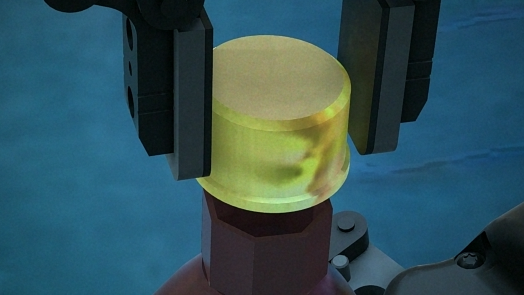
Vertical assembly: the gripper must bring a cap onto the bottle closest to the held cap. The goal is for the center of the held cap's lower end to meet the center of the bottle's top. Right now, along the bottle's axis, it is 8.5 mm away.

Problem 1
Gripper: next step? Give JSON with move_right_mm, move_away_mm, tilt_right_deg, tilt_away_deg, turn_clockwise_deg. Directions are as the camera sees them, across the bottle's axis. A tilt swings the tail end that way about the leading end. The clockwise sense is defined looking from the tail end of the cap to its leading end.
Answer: {"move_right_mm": 0.0, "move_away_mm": -1.7, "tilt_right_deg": -1, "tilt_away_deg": 0, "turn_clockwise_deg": 0}
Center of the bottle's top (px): [267, 197]
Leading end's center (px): [269, 162]
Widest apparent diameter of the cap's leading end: 160 px
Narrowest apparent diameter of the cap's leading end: 102 px
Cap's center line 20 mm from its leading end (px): [274, 86]
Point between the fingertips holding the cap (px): [275, 116]
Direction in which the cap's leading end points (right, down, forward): [-0.05, 0.76, 0.64]
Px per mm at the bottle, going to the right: 4.8
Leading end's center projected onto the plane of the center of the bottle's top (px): [268, 192]
